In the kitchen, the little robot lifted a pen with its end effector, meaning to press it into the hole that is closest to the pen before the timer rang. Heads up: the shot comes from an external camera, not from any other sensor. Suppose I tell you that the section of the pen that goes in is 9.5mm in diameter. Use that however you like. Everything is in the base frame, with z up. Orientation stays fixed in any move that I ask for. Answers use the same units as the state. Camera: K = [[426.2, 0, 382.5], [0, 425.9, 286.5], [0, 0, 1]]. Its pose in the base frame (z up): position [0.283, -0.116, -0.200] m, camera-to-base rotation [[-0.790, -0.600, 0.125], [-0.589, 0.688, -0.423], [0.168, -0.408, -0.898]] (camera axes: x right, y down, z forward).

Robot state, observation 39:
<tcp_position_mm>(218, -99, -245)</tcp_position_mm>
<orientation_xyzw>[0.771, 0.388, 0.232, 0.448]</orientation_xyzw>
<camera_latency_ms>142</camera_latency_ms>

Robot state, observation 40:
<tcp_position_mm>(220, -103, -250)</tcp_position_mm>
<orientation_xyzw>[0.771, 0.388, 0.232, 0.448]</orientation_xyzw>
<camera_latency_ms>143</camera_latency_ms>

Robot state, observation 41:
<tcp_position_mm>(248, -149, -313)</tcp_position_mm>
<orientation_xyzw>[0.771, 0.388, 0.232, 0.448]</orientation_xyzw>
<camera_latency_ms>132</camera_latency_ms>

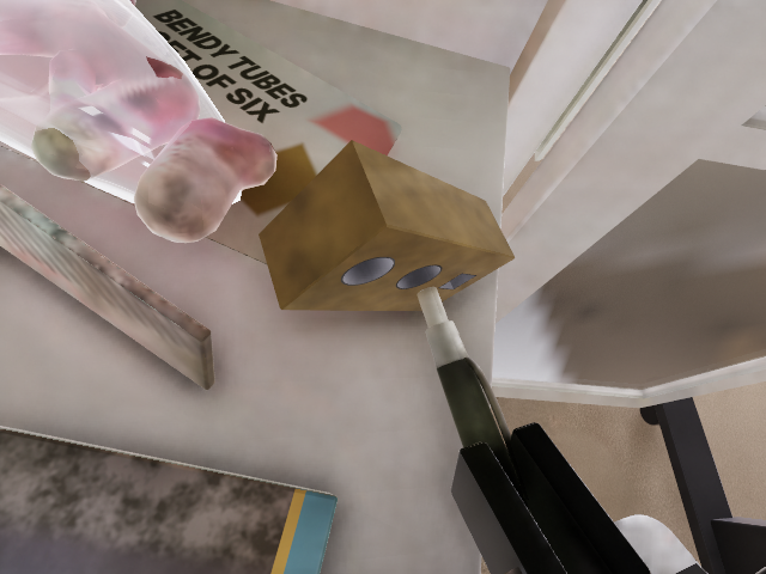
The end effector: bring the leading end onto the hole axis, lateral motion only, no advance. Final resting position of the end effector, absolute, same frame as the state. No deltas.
(248, -149, -313)
